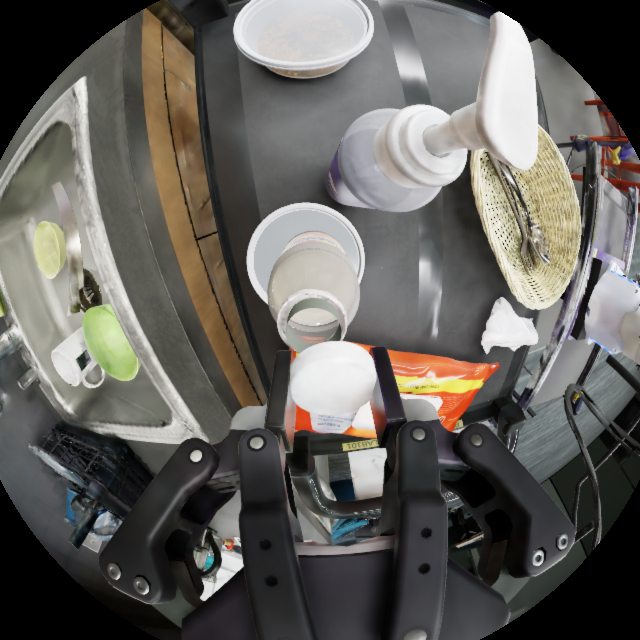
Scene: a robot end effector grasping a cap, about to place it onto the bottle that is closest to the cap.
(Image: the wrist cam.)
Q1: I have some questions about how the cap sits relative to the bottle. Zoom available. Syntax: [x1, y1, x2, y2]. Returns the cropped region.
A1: [210, 250, 410, 450]
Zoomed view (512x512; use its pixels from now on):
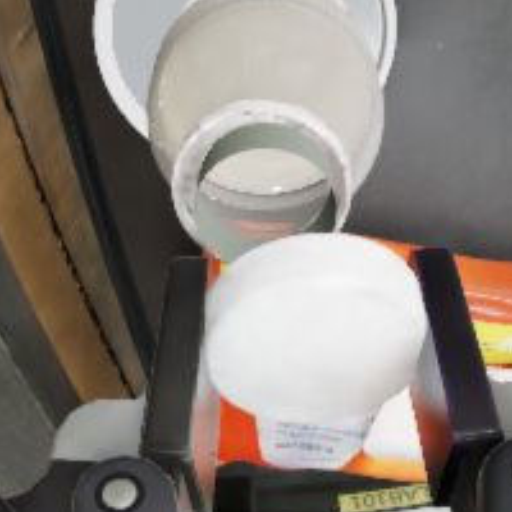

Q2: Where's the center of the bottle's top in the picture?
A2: (260, 195)

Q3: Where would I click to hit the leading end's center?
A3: (314, 317)

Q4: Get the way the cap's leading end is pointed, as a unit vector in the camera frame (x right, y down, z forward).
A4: [-0.06, -0.58, 0.81]

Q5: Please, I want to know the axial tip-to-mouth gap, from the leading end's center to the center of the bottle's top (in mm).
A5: 28.8

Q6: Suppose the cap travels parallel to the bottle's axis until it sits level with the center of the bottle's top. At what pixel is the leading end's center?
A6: (304, 222)

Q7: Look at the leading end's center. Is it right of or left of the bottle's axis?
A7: Right

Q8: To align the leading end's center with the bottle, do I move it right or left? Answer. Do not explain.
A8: Left

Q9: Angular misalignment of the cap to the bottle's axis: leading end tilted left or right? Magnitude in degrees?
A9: 2.0 degrees left

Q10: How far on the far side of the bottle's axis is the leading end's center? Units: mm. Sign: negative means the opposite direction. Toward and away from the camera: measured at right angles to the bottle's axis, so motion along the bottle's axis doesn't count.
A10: +6.5

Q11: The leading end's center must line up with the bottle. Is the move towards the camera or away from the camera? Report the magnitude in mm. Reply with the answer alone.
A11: 6.5 mm towards

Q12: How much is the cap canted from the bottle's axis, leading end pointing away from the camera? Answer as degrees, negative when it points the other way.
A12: -8.3

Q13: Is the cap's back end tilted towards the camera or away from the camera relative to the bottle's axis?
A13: Away
